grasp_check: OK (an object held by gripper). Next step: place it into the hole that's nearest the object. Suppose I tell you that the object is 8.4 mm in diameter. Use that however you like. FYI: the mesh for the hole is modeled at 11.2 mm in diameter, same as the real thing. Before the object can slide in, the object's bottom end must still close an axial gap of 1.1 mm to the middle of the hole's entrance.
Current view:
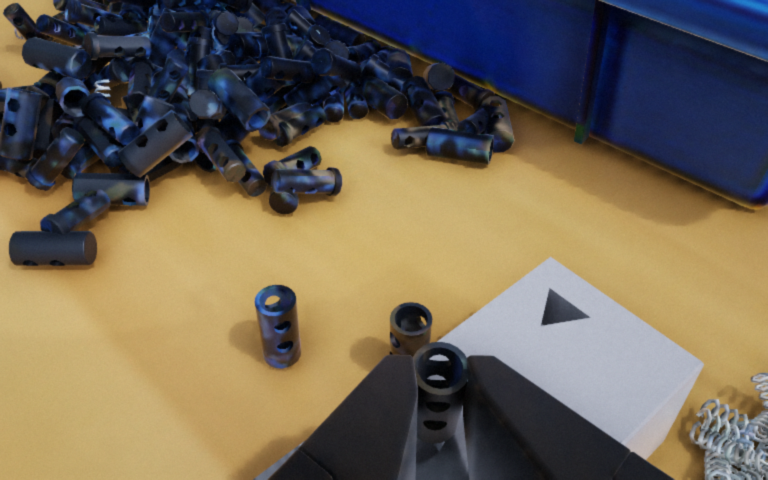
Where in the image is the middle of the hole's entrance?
(411, 430)
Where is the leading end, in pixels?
(432, 419)
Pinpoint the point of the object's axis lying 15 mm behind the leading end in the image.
(438, 377)
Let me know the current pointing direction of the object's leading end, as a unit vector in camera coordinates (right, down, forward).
[-0.01, 0.61, 0.80]
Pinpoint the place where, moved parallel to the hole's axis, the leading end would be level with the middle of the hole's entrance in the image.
(432, 423)
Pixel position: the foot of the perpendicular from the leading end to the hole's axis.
(411, 427)
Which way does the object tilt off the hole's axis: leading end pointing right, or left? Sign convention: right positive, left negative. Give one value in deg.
-1
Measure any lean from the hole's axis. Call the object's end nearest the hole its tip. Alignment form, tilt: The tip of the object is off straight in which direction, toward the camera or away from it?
The tip is off straight by 7° away from the camera.
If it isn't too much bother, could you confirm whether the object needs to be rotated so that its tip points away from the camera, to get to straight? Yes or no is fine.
No
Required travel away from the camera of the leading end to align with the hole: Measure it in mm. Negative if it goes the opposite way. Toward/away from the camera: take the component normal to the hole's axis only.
-2
